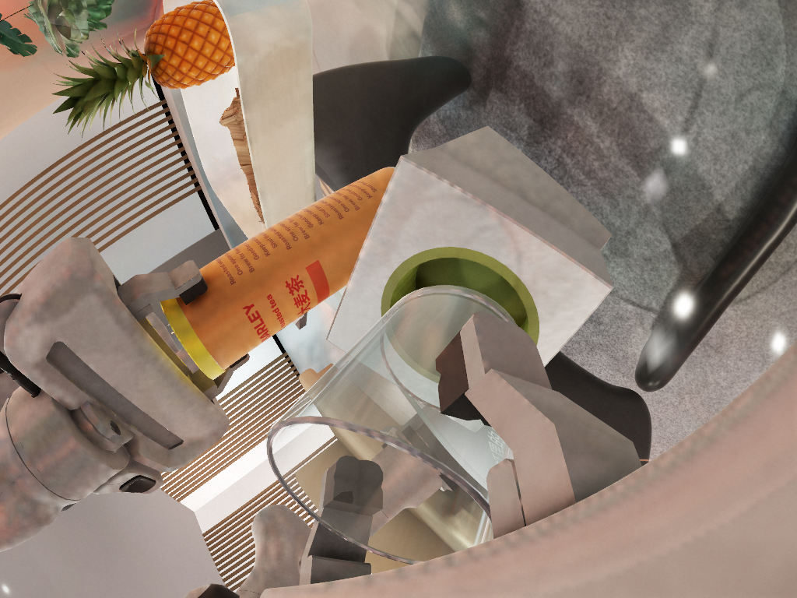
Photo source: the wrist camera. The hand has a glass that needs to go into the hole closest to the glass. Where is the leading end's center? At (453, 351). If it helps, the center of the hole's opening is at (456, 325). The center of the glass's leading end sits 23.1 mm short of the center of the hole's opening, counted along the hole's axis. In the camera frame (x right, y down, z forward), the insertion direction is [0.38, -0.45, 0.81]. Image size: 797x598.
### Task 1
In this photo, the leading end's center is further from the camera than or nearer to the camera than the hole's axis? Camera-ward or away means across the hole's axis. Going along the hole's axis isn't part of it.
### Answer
nearer
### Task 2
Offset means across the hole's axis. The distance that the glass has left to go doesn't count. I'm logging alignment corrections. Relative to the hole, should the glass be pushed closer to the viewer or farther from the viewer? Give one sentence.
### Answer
It should be pushed farther from the viewer.
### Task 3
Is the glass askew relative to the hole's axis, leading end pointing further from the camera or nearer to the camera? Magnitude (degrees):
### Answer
1° further
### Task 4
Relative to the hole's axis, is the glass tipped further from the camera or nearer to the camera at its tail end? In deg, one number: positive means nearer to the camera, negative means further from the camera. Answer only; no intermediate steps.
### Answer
1
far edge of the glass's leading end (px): (430, 397)
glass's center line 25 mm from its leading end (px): (432, 393)
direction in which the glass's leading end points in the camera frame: [0.38, -0.44, 0.82]
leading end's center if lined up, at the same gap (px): (441, 356)
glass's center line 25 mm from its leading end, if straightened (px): (432, 394)
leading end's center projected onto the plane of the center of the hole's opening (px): (467, 320)
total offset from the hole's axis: 5.9 mm
